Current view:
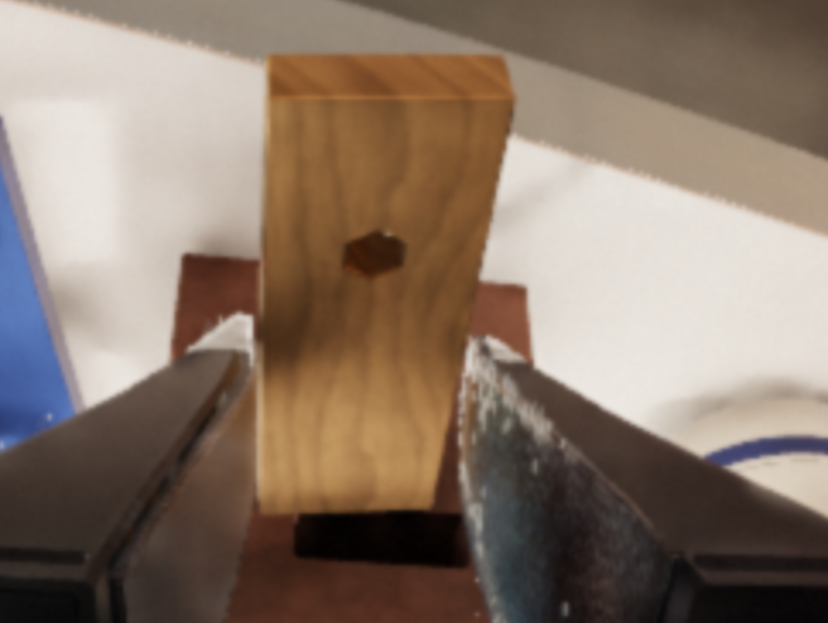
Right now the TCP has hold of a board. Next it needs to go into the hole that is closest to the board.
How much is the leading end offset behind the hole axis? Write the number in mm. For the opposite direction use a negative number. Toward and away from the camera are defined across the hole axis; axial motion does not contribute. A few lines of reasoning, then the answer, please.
Leading end at (344, 491), hole at (382, 535)
Gap along the axis ≈ 14.0 mm
Pushed straight in, it lands at (333, 538)
Its miss has a component of 14.6 px toward the viewer
Scale that way ≈ 5.32 px/mm
Offset = 14.6 / 5.32 = 2.7 mm
Answer: -2.7

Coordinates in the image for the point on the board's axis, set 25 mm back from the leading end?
(354, 391)

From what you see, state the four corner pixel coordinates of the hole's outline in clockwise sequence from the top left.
(295, 502), (467, 514), (470, 569), (293, 557)

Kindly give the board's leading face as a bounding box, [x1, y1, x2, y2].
[256, 466, 432, 517]

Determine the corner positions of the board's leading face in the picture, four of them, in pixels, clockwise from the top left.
(256, 472), (426, 466), (432, 510), (259, 517)

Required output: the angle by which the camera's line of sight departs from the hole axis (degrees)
32

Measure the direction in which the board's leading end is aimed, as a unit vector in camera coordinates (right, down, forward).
[-0.12, 0.62, 0.78]

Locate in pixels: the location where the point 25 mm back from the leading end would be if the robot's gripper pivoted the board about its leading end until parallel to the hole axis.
(366, 393)
